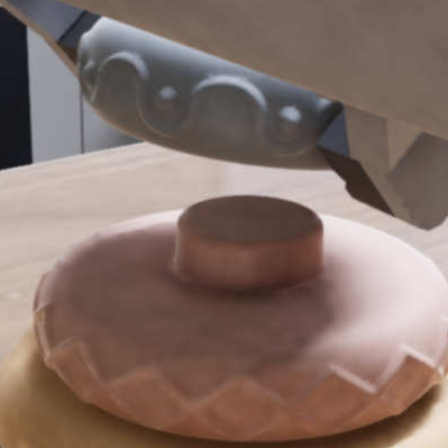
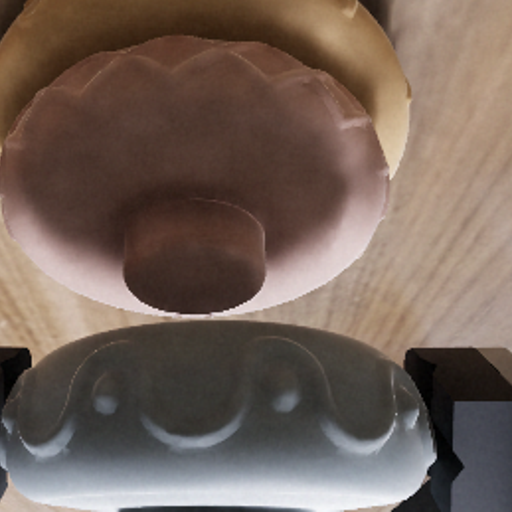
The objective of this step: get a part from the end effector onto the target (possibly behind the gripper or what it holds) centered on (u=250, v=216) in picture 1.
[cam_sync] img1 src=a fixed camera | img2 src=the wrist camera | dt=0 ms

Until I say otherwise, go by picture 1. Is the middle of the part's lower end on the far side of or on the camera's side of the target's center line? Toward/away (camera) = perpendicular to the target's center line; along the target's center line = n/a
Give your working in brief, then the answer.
Picture 1: leading end at [250, 131], target at [250, 216]
Picture 2: leading end at [214, 371], target at [194, 284]
Let g be the gap along the axis, d the offset away from picture 1's camera, and s the offset to the right in picture 1
s ≈ -0.5 mm
In picture 1 it looks 14.8 mm out along the axis: 0.94 g + 0.34 d = 14.8
In picture 2 it looks 3.2 mm across the axis (right is positive): 0.78 d - 0.62 s = 3.2
Solving: g = 14.4 mm, d = 3.7 mm
Final answer: far side
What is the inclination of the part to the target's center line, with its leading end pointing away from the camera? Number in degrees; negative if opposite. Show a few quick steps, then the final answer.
If it were straight, the part would be seen about 74° from end-on
It's seen about 78° from end-on
Its tail end leans 78 - 74 = 4° away from the camera, so its leading end points towards the camera
Final answer: -4
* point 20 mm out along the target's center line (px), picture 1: [254, 105]
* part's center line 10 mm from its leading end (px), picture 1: [257, 74]
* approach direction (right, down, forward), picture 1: [-0.03, 0.91, 0.41]
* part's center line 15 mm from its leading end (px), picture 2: [216, 484]
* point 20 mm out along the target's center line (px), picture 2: [194, 405]
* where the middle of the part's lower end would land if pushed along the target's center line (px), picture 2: [212, 289]
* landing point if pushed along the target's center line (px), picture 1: [247, 209]
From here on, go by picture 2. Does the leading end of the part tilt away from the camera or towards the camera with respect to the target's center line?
towards
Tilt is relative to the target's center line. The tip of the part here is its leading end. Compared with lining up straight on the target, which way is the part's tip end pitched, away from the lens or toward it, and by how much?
Toward the lens, 7°
